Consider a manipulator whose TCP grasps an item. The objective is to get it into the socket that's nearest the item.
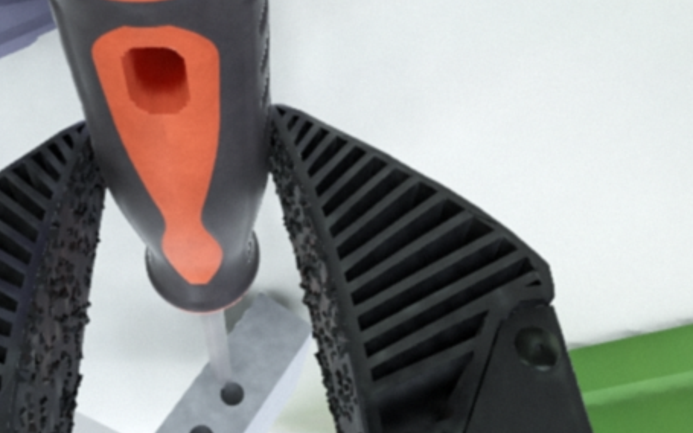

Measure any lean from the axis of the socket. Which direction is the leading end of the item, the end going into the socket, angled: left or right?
right
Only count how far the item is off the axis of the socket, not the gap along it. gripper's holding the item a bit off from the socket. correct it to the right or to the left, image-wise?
to the right
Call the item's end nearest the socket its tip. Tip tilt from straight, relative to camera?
8° away from the camera.
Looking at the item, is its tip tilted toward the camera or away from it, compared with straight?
away
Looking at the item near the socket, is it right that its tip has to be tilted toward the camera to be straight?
Yes
